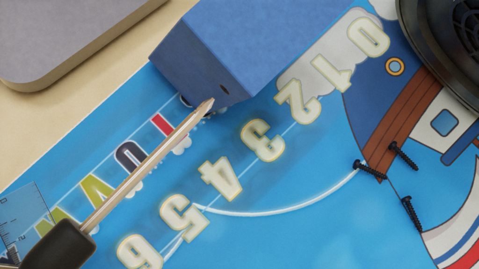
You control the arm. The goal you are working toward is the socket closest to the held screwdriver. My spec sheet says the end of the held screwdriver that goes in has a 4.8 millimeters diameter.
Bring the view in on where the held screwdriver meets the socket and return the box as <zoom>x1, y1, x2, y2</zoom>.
<zoom>150, 50, 260, 160</zoom>
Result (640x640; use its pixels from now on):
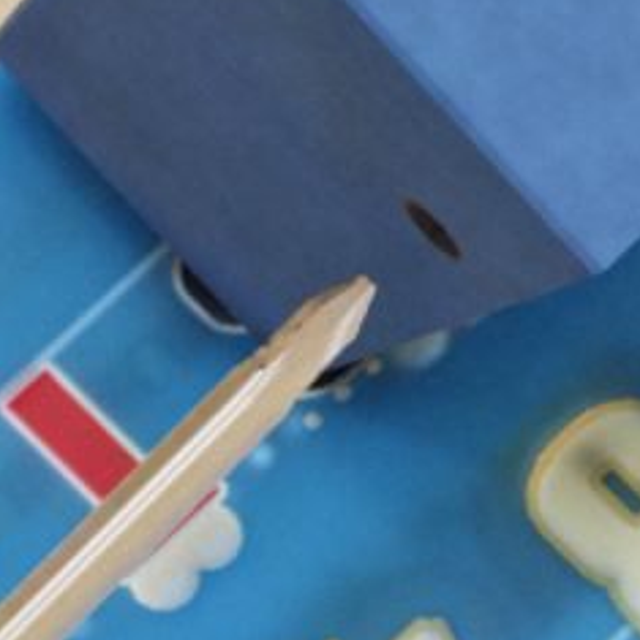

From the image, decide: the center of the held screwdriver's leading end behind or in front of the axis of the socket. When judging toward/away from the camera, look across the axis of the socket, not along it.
Behind

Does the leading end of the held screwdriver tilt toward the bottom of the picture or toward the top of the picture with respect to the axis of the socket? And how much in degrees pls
Up, 2°

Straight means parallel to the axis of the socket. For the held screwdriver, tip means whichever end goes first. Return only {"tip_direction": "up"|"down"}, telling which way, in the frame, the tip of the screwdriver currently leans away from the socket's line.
{"tip_direction": "up"}

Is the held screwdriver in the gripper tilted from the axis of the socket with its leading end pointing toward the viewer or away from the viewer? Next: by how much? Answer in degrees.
Toward, 6°

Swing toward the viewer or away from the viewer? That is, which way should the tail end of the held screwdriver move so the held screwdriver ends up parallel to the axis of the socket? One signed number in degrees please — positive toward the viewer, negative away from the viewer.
6

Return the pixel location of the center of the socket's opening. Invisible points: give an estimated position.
(432,229)

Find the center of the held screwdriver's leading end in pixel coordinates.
(369,281)

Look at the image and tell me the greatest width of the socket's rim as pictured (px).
80 px

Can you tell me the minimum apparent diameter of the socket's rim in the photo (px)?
18 px

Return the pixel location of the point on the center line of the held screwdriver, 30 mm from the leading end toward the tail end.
(60,592)

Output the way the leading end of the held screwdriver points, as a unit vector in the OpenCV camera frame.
[0.69, -0.71, 0.10]

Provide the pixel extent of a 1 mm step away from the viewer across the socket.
3.4

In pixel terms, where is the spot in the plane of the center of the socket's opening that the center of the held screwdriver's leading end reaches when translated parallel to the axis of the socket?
(418,235)
